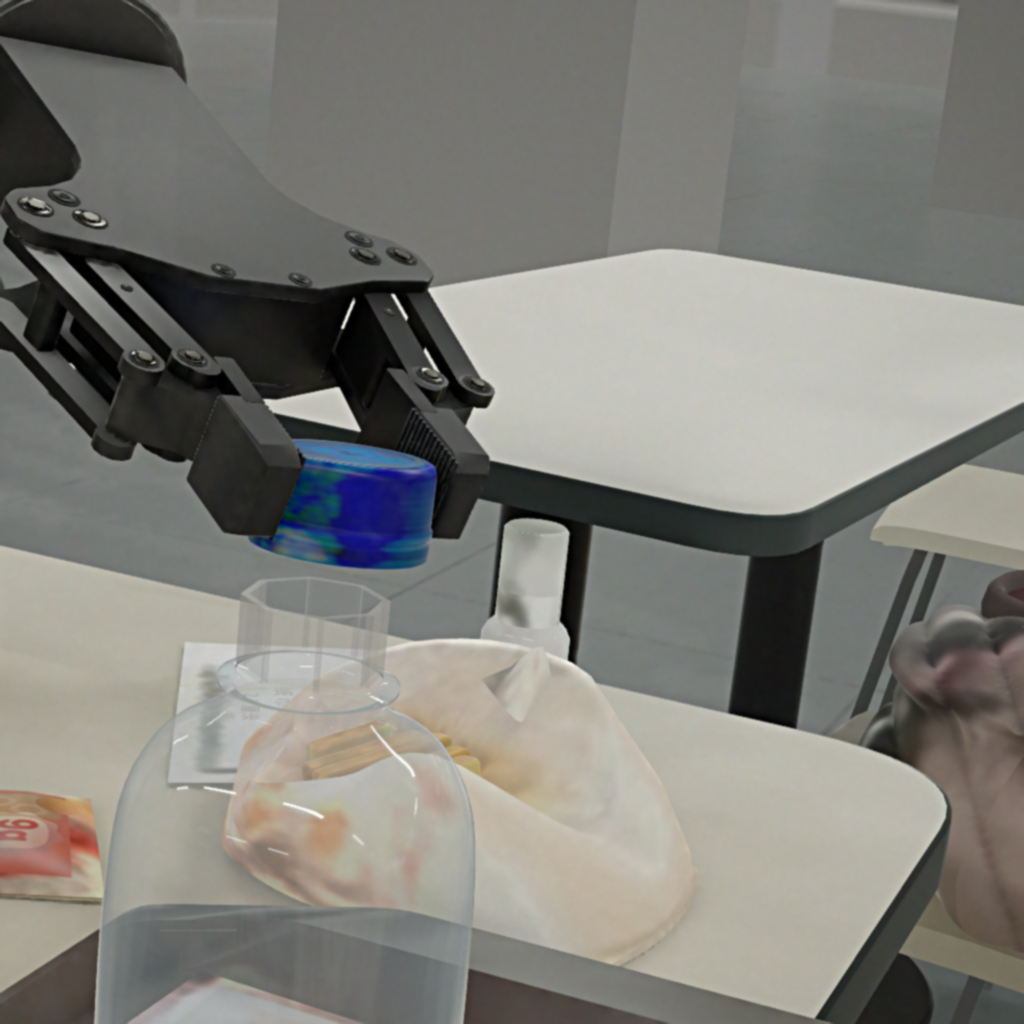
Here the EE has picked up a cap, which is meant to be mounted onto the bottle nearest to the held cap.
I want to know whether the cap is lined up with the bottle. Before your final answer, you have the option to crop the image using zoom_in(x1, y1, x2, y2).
zoom_in(140, 350, 490, 700)
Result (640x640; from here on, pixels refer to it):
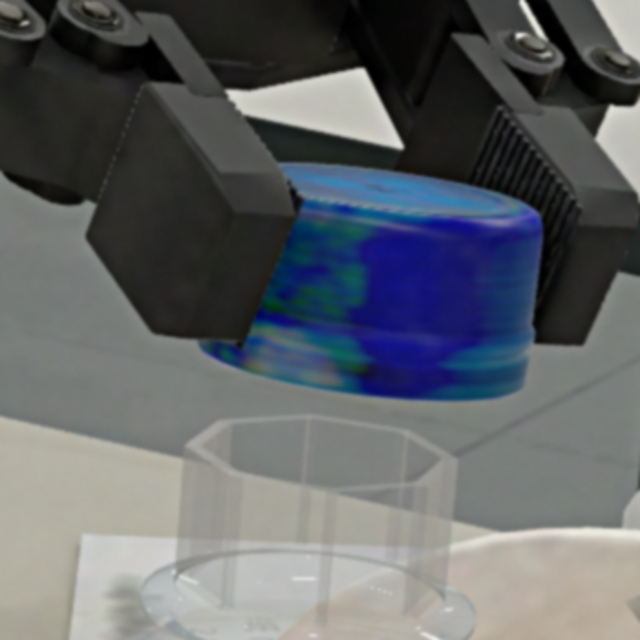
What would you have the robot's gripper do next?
Tilt the cap's upper end 3° to the left and 5° nearer to the camera, pivoting on its bottom. Move the cap 3.0 mm to the left and 2.4 mm further from the camera. Then guide it straight on.
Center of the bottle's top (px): (322, 452)
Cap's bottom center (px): (361, 366)
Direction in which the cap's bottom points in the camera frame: [-0.14, 0.98, 0.15]
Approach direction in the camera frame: [-0.10, 0.97, 0.24]
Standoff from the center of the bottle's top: 9.5 mm
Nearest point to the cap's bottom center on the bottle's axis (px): (330, 357)
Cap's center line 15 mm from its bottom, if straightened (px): (374, 213)
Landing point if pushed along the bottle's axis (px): (353, 461)
